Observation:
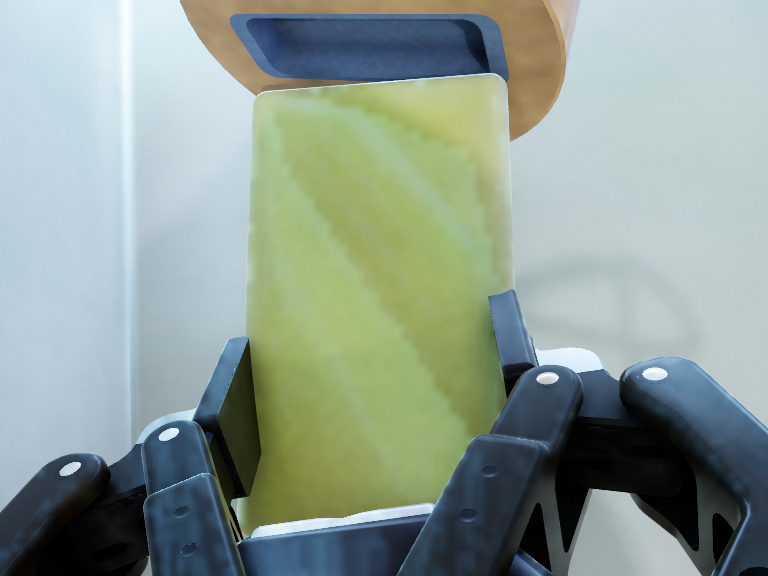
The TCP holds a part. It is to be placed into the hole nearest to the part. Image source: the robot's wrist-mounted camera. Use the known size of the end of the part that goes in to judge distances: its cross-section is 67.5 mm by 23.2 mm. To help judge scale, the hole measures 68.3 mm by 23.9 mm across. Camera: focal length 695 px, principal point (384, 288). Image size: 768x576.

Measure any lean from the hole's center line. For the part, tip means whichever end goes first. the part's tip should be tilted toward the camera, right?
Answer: no
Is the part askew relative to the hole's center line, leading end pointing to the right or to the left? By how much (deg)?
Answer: 17 degrees left
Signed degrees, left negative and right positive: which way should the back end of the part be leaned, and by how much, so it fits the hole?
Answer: -17°
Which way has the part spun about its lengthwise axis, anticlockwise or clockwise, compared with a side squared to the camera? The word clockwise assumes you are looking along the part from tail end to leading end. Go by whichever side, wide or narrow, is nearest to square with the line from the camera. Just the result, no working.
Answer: Anticlockwise
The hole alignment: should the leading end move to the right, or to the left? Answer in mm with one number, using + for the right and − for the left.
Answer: -8
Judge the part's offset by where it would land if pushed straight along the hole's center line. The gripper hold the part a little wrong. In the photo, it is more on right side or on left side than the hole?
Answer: Right side
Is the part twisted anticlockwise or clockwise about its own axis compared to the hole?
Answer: Clockwise
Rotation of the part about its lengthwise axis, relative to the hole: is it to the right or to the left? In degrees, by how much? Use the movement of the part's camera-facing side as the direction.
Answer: 9 degrees right
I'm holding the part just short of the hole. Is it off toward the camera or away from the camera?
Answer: It's off away from the camera.
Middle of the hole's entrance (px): (365, 50)
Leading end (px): (381, 96)
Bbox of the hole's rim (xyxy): [240, 18, 493, 82]
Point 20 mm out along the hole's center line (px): (345, 110)
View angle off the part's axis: 63 degrees
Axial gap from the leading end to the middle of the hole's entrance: 11 mm
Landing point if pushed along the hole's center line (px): (392, 62)
